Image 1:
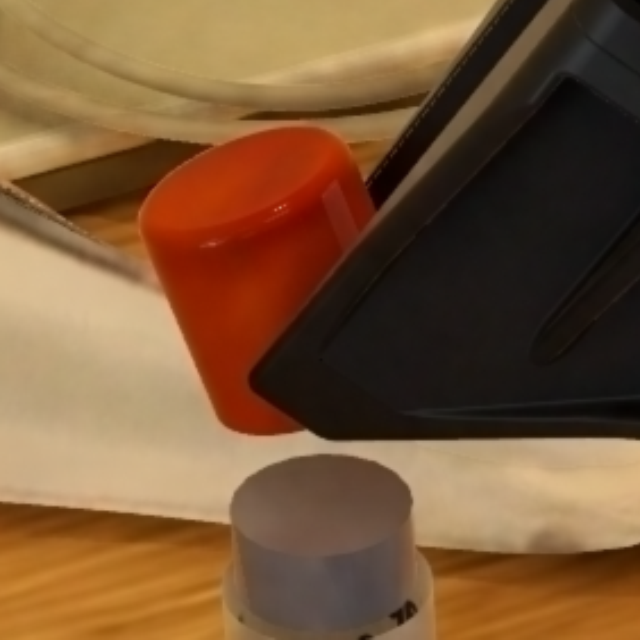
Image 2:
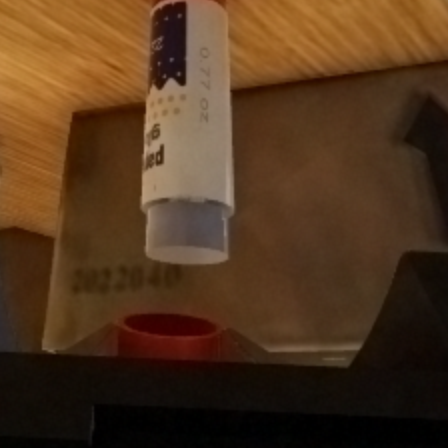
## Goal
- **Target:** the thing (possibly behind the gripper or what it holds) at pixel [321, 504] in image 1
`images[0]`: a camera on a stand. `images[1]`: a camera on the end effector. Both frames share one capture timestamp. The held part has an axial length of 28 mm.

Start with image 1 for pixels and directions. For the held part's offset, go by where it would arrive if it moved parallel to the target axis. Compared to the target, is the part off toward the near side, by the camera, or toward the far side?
Toward the far side, 3 mm.
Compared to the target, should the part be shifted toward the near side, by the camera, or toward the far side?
Toward the near side, 3 mm.
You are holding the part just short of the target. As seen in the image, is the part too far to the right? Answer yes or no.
Yes
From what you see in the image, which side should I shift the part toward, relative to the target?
The left
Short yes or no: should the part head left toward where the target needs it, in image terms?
Yes
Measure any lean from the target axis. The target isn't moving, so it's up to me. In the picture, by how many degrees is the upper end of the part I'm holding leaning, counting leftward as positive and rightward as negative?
17°
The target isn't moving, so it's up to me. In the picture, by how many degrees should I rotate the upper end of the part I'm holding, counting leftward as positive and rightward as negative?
-17°
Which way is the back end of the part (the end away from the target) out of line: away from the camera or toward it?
Away from the camera
